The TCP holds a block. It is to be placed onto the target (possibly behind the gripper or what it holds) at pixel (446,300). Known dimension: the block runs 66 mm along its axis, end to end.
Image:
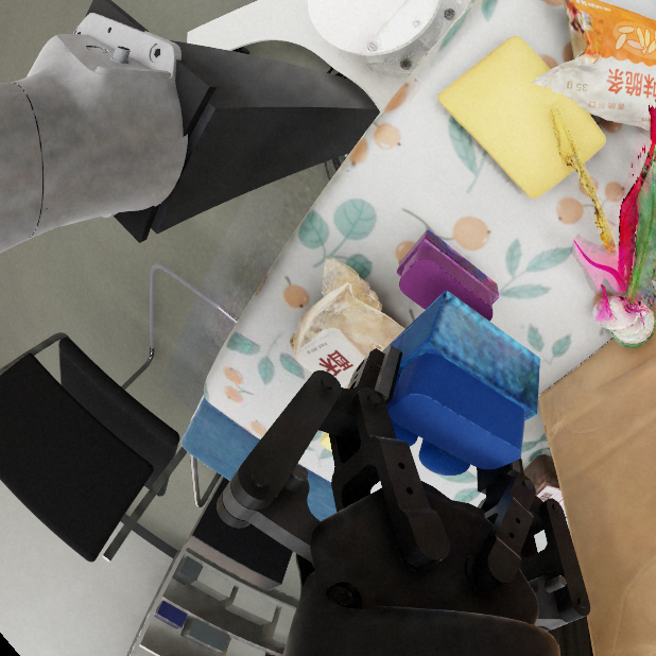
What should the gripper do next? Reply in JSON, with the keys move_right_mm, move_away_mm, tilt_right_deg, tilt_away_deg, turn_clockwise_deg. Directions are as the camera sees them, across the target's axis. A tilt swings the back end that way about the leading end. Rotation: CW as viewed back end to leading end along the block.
{"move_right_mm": -8.6, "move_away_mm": -16.0, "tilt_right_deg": 8, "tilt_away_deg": -12, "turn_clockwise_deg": 1}
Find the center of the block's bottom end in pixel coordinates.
(458, 356)
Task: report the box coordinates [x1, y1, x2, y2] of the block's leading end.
[381, 289, 541, 406]
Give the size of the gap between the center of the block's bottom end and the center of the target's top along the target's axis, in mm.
34.1
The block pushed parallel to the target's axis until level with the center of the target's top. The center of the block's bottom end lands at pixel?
(459, 324)
